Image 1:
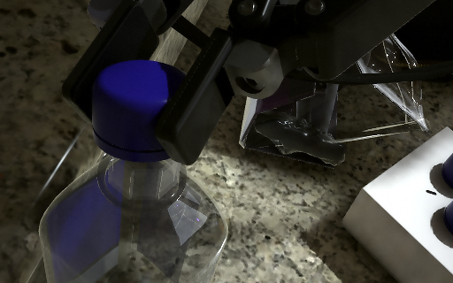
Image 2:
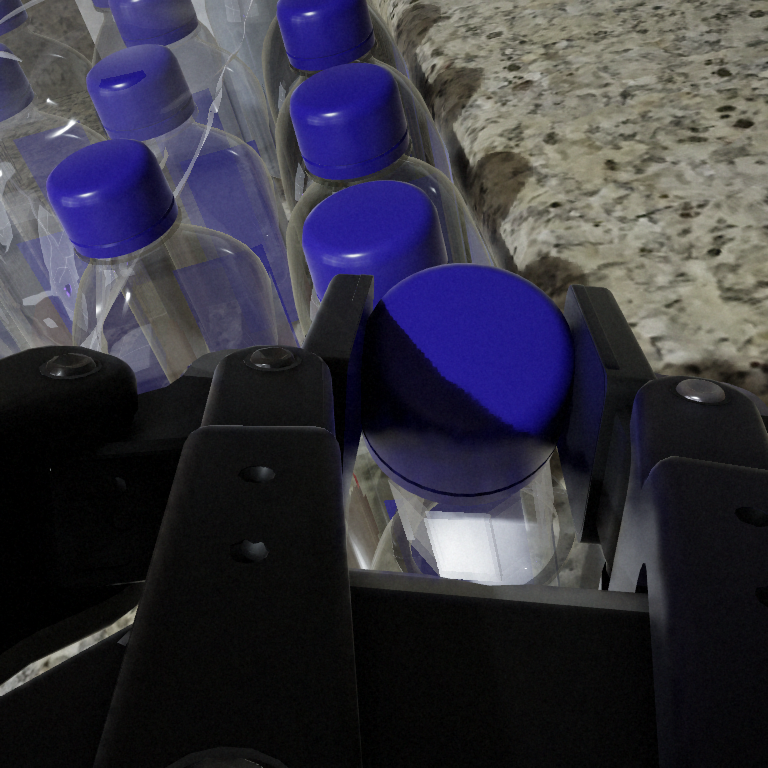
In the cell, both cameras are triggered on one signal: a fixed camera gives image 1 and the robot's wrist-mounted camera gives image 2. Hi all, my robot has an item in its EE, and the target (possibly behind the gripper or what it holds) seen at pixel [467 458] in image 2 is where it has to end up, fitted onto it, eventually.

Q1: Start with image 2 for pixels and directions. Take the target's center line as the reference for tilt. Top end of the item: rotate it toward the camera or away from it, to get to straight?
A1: Away
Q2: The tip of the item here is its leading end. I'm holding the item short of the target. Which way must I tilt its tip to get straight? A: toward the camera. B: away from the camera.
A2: A
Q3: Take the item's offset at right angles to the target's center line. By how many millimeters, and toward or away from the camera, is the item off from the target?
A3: 2.8 mm away from the camera.
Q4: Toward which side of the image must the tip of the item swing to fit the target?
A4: Right
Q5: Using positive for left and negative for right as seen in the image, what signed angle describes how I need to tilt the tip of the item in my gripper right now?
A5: -10°
